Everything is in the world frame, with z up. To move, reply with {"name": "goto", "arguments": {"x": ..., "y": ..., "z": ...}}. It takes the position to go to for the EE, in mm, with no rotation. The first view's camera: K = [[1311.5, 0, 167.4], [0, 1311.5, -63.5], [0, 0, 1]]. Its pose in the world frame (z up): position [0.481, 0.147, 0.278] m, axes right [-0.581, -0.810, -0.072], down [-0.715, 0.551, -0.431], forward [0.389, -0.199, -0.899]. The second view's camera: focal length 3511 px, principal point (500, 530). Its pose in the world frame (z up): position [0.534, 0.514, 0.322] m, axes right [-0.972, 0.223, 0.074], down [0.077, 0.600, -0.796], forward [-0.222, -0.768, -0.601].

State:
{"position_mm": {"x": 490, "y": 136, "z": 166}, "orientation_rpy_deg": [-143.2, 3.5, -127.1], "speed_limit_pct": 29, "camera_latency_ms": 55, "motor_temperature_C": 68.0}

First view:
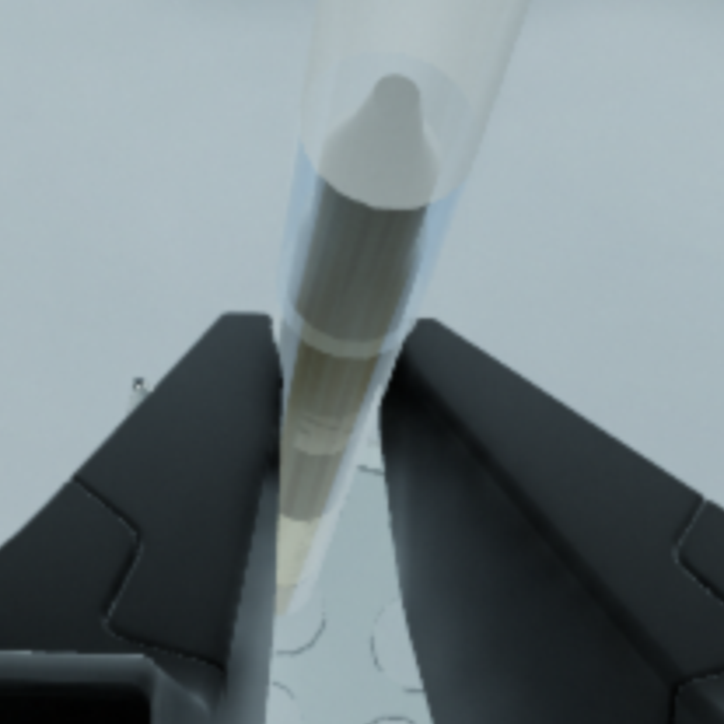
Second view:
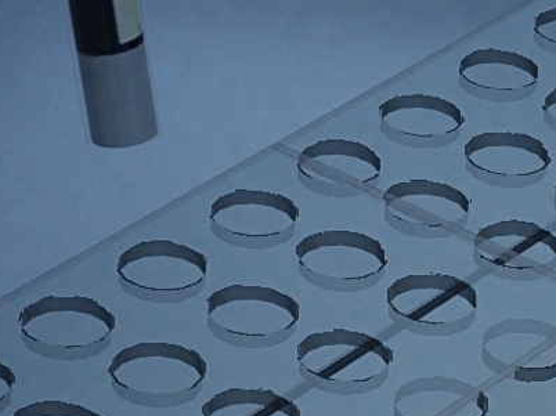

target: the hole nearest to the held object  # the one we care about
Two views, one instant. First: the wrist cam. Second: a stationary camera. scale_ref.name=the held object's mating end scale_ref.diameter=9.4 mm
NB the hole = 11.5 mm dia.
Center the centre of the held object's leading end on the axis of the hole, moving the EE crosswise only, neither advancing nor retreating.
{"name": "goto", "arguments": {"x": 486, "y": 138, "z": 166}}
